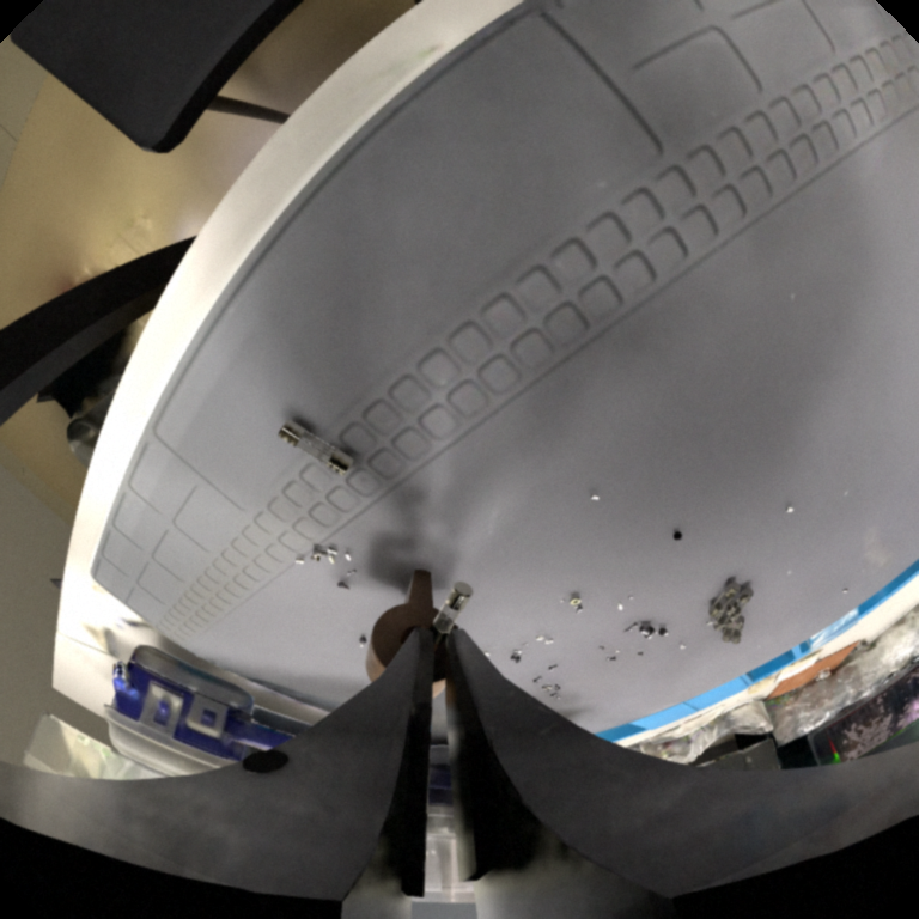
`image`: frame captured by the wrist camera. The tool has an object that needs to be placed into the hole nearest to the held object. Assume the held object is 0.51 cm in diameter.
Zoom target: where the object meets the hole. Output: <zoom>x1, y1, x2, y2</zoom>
<zoom>330, 550, 500, 720</zoom>
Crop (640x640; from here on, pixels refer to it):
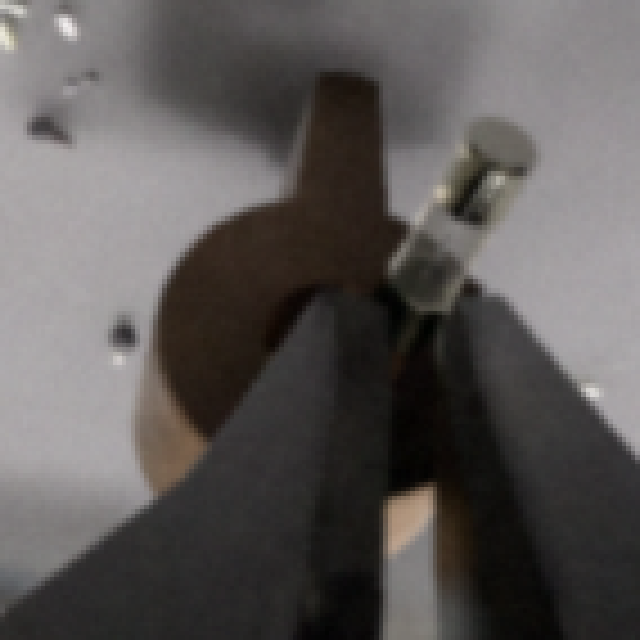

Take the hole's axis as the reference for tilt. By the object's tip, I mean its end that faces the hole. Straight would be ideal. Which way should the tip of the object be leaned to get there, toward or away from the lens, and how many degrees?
Away from the lens, 12°

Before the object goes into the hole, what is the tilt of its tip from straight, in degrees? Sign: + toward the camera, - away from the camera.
+12°

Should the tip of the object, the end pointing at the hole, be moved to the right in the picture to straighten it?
Yes

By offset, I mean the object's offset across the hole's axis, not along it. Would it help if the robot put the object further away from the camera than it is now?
Yes

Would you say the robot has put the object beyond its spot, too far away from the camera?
No

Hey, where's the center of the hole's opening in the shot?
(334, 343)

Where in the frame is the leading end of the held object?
(395, 326)

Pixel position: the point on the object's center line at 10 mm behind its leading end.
(448, 238)

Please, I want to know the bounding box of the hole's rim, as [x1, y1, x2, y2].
[265, 283, 401, 404]

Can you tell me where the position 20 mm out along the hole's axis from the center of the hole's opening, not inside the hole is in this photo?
(395, 209)

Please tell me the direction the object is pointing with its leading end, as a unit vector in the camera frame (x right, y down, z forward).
[-0.37, 0.83, 0.41]

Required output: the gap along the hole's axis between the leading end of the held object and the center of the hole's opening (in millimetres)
11.1

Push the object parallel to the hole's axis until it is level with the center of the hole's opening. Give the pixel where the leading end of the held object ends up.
(361, 393)
